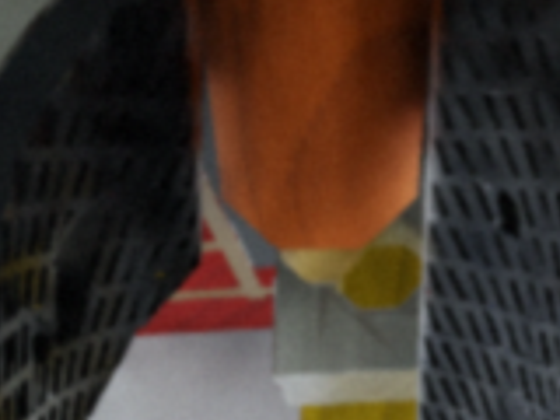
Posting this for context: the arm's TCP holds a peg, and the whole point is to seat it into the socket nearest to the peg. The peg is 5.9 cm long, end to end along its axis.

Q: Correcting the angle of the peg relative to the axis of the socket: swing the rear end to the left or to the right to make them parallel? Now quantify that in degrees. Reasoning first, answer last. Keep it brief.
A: Leading end at (321, 266)
30 mm back along its center line: (317, 49)
If it were straight, that would be at (238, 73)
The difference has a component of 82.2 px to the right
At about 16.59 px/mm, that's 82.2 / 16.59 = 5.0 mm
Its rear end leans asin(5.0 / 30) = 10° that way, so its leading end points to the left
Answer: 10° left
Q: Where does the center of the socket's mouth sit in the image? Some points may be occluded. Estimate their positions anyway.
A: (377, 258)
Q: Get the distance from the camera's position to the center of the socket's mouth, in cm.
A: 12.1 cm
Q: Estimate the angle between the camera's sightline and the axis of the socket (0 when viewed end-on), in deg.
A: 24
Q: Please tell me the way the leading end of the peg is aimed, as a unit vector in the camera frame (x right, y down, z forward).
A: [-0.01, 0.57, 0.82]
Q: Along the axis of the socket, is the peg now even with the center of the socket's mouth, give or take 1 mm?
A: yes
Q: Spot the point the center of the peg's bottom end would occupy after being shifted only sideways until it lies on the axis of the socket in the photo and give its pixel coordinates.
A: (376, 255)
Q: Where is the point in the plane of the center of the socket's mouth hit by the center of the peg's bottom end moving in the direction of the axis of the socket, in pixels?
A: (322, 269)
